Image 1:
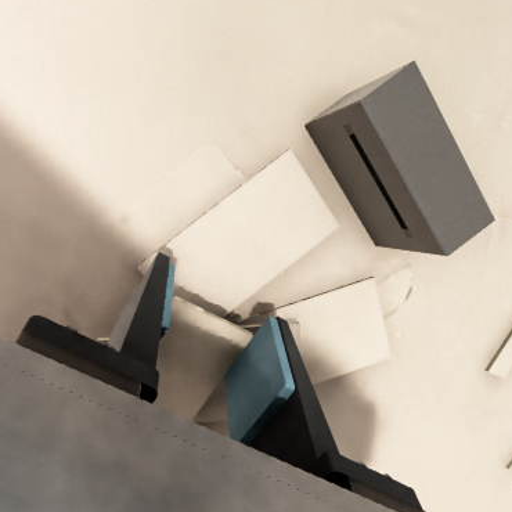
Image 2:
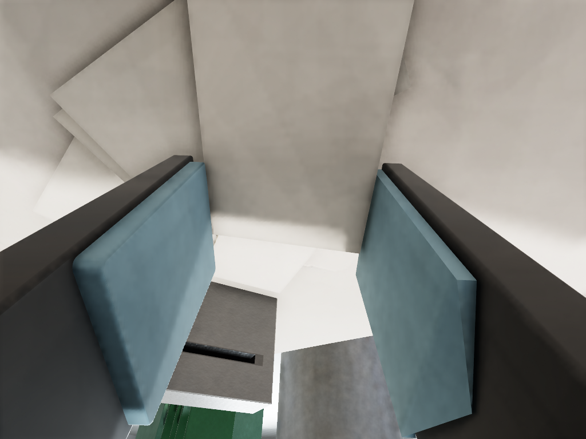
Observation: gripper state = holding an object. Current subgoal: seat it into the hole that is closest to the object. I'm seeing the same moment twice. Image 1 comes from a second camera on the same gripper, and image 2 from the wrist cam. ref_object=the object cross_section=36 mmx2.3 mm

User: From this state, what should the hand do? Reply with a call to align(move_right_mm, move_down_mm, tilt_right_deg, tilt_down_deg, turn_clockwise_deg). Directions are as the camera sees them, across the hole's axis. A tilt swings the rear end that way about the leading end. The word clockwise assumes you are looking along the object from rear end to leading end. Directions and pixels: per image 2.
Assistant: align(2.1, 3.5, 23, 16, -12)
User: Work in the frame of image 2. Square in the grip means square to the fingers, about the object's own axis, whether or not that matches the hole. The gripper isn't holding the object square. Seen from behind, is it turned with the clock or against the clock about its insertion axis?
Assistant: It's turned with the clock.
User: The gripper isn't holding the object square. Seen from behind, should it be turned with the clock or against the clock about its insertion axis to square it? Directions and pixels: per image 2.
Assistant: It should be turned against the clock.
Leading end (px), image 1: (210, 313)
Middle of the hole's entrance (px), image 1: (379, 183)
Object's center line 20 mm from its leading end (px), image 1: (179, 358)
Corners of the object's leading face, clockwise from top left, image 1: (163, 289), (252, 332), (253, 336), (163, 292)
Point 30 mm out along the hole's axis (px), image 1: (308, 236)
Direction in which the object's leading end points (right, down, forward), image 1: [0.54, -0.78, -0.31]
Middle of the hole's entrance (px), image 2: (210, 351)
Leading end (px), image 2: (284, 241)
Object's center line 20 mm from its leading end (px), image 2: (288, 162)
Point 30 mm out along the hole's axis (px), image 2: (235, 322)
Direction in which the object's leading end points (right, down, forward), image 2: [-0.06, 0.86, 0.51]
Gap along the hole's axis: 71.3 mm
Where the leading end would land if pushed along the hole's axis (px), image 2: (207, 341)
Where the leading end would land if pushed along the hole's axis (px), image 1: (376, 189)
